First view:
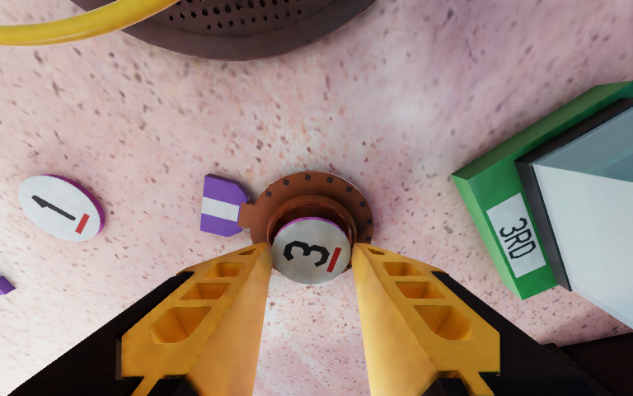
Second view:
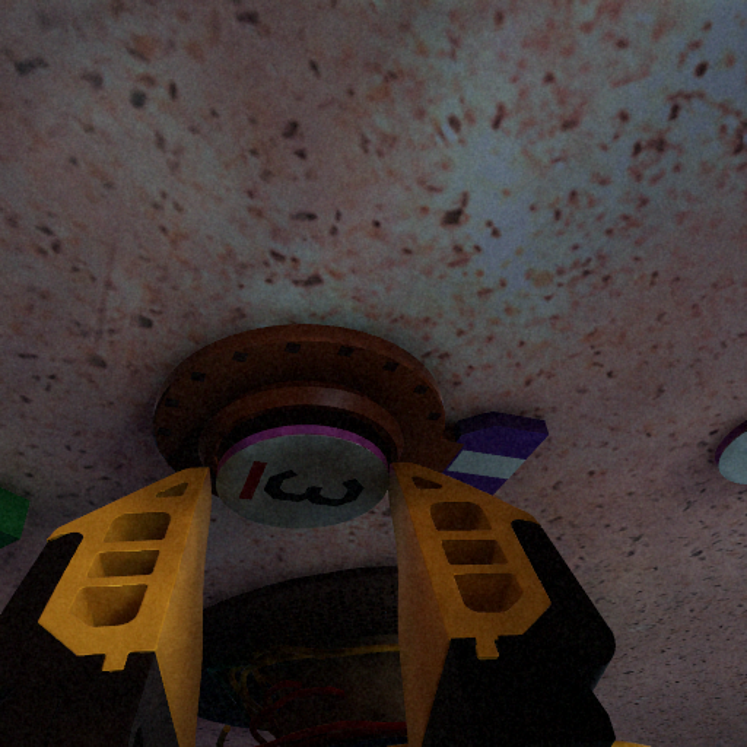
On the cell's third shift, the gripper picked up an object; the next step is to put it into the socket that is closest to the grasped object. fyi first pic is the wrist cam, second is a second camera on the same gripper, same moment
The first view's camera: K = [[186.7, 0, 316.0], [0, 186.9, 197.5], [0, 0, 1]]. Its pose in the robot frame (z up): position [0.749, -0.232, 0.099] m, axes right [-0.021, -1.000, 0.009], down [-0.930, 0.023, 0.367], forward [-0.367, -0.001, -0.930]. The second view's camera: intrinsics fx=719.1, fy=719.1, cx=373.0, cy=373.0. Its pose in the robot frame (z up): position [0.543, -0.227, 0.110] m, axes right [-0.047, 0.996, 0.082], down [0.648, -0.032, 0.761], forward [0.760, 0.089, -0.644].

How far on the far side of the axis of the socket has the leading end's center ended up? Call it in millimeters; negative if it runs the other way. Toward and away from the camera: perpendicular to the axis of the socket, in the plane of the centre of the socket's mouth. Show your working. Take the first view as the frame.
The first view: leading end at (311, 250), socket at (311, 240)
The second view: leading end at (303, 474), socket at (302, 463)
Let g be the gap along the axis, d the offset away from the first view's camera, and s the offset to the right in the first view
s ≈ -0.1 mm
In the first view it looks 5.1 mm out along the axis: 0.56 g + 0.83 d = 5.1
In the second view it looks 2.6 mm out along the axis: 0.84 g - 0.55 d - 0.02 s = 2.6
Solving: g = 4.9 mm, d = 2.8 mm
Answer: 2.8
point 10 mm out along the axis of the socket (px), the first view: (311, 252)
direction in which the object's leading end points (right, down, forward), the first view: [-0.02, -0.37, 0.93]
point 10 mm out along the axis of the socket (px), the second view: (303, 499)
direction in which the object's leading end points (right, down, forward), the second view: [-0.07, -0.76, 0.65]
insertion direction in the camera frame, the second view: [-0.08, -0.76, 0.64]
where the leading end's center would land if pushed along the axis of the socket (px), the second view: (303, 457)
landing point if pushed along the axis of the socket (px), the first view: (311, 244)
